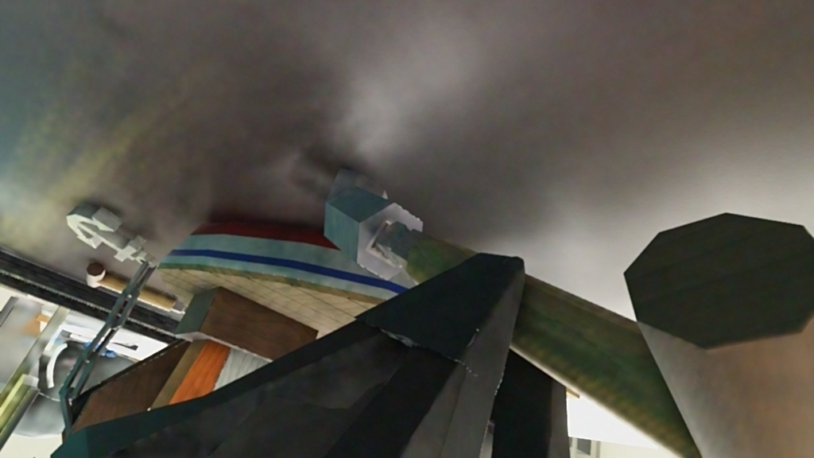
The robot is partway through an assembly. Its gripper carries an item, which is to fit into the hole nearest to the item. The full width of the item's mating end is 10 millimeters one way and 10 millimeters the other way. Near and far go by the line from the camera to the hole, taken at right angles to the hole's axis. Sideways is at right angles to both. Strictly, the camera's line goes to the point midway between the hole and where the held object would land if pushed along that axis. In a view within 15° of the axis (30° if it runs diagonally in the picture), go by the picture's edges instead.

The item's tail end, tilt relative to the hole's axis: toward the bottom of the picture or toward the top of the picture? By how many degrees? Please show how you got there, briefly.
Leading end at x=389, y=239
50 mm back along its center line: x=480, y=289
If it were straight, that would be at x=476, y=292
The difference has a component of 5.0 px toward the top of the picture
At about 4.31 px/mm, that's 5.0 / 4.31 = 1.2 mm
Its tail end leans asin(1.2 / 50) = 1° that way, so its leading end points toward the bottom of the picture
Answer: 1° up

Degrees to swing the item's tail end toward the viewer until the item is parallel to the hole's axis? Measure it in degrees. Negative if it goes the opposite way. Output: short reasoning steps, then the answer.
Leading end at x=389, y=239
50 mm back along its center line: x=480, y=289
If it were straight, that would be at x=476, y=292
The difference has a component of 2.5 px away from the viewer
At about 3.32 px/mm, that's 2.5 / 3.32 = 0.8 mm
Its tail end leans asin(0.8 / 50) = 1° that way, so its leading end points toward the viewer
Answer: 1

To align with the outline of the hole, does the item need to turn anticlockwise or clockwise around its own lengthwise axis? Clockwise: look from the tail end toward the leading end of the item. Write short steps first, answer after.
Across its leading end, its midline runs from x=380, y=248 to x=398, y=230
Matched to the hole, that would run from x=382, y=250 to x=396, y=228
So it's rolled about 18° clockwise
Answer: Anticlockwise

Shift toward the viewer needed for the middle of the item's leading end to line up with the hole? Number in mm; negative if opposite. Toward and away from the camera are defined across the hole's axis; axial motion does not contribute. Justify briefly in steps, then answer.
Leading end at x=389, y=239, hole at x=390, y=242
Gap along the axis ≈ 2.9 mm
Pushed straight in, it lands at x=386, y=237
Its miss has a component of 6.5 px toward the viewer
Scale that way ≈ 2.62 px/mm
Offset = 6.5 / 2.62 = 2.5 mm
Answer: -2.5

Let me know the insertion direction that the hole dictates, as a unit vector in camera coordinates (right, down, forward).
[-0.44, -0.23, 0.87]
